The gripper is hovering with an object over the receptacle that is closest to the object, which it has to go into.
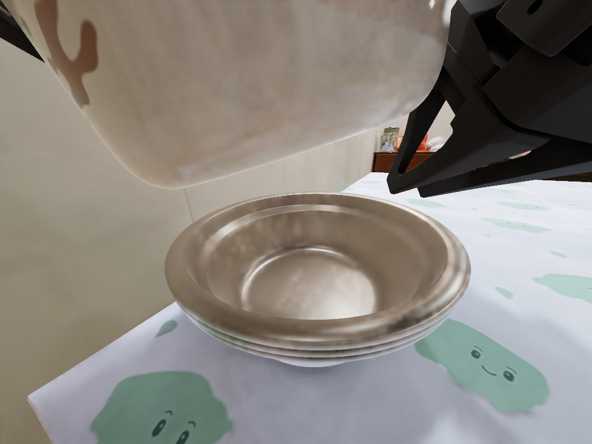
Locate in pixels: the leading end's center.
(286, 152)

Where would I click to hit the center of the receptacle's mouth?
(307, 221)

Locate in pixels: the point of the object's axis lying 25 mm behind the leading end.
(272, 105)

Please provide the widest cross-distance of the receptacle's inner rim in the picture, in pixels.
266 px

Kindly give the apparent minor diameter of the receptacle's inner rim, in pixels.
126 px

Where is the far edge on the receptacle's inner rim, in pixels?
(303, 192)

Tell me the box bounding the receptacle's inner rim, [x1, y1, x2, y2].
[181, 192, 447, 318]

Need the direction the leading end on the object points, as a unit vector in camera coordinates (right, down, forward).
[0.28, 0.88, 0.38]

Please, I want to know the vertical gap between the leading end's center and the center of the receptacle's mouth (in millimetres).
48.9 mm

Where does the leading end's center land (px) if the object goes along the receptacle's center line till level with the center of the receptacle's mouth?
(290, 226)

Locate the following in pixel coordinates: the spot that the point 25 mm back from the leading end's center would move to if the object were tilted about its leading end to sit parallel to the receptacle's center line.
(283, 103)

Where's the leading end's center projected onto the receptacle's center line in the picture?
(306, 150)

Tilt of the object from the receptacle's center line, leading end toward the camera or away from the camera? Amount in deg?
0°

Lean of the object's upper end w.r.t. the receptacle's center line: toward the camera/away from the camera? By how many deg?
0°

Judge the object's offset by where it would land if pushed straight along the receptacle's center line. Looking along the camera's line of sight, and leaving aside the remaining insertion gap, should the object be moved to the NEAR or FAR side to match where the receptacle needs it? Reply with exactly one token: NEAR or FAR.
FAR

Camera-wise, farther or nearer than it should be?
Nearer

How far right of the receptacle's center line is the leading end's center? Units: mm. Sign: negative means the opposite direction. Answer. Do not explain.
-12.6

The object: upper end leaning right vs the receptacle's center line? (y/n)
No

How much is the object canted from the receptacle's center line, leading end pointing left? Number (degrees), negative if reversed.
-14
